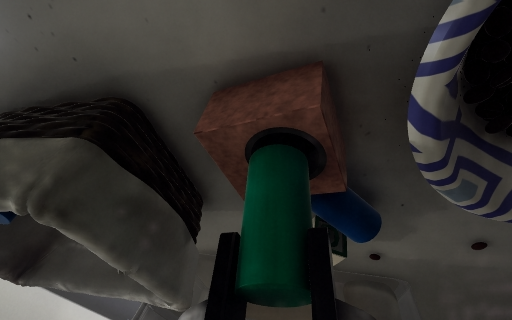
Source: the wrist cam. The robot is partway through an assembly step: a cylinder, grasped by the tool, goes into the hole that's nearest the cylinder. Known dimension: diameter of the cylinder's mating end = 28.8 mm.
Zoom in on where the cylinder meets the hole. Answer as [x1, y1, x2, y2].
[170, 90, 400, 320]
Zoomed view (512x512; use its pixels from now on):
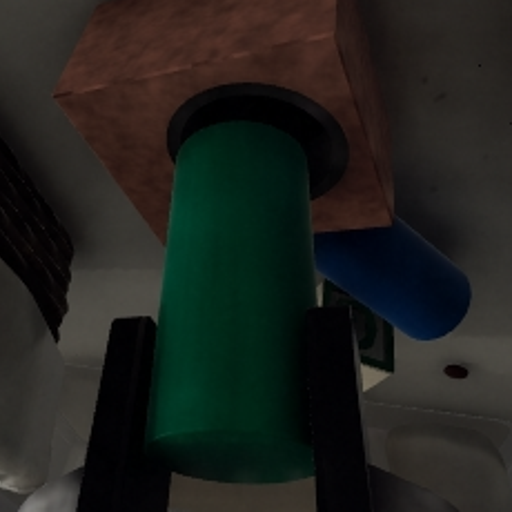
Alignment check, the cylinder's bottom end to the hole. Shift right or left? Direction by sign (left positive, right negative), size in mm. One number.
-3
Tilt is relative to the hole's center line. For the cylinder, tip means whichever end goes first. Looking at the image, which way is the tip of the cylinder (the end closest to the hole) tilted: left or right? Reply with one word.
left
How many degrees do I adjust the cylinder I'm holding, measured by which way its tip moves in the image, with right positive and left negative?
7°
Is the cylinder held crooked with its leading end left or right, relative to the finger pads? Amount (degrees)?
0 degrees
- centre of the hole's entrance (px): (255, 152)
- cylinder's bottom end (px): (241, 165)
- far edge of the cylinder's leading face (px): (234, 204)
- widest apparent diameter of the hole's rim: 154 px
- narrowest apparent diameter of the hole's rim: 104 px
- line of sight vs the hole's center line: 48 degrees
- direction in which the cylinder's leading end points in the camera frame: [0.07, -0.75, 0.66]
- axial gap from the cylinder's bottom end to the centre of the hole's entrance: 4 mm
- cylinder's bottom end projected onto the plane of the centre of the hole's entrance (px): (243, 151)
